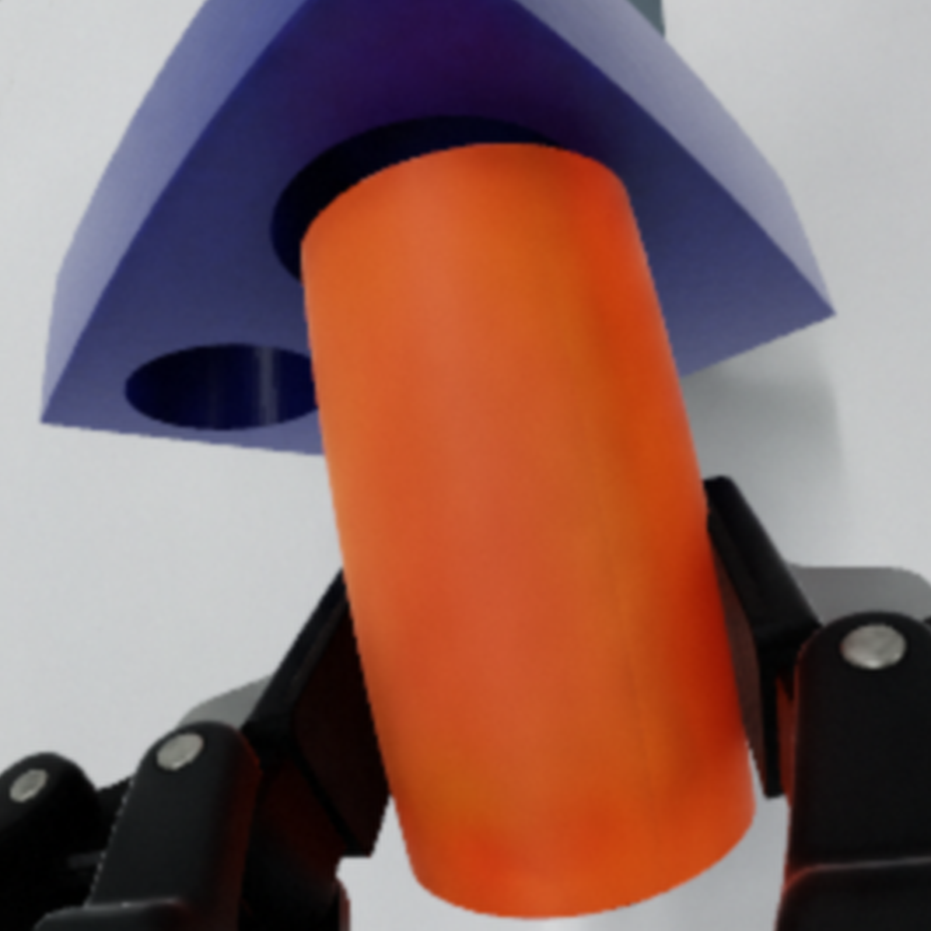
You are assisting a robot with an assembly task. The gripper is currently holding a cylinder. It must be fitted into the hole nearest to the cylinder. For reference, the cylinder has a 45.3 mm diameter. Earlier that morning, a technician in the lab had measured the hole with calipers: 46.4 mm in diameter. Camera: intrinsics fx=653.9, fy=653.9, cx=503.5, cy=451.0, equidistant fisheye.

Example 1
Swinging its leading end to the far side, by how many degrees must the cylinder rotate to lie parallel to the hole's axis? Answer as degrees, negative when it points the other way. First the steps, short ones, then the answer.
If it were straight, the cylinder would be seen about 56° from end-on
It's seen about 63° from end-on
Its tail end leans 63 - 56 = 7° to the far side, so its leading end points to the near side
So: 7
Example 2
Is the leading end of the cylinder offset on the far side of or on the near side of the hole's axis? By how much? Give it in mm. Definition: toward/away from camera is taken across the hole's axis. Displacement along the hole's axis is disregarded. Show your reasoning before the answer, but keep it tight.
Leading end at [466, 238], hole at [433, 230]
Gap along the axis ≈ 4.0 mm
Pushed straight in, it lands at [462, 215]
Its miss has a component of 9.7 px to the near side
Scale that way ≈ 4.04 px/mm
Offset = 9.7 / 4.04 = 2.4 mm
So: Near side, 2.4 mm
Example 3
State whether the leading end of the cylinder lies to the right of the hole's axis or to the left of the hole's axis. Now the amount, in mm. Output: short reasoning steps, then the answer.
Leading end at [466, 238], hole at [433, 230]
Gap along the axis ≈ 4.0 mm
Pushed straight in, it lands at [462, 215]
Its miss has a component of 31.2 px right
Scale that way ≈ 7.05 px/mm
Offset = 31.2 / 7.05 = 4.4 mm
So: Right, 4.4 mm
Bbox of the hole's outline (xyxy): [270, 115, 591, 308]
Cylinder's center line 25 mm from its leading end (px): [500, 412]
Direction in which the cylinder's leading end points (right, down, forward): [-0.19, -0.97, 0.14]
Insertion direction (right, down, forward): [-0.16, -0.95, 0.26]
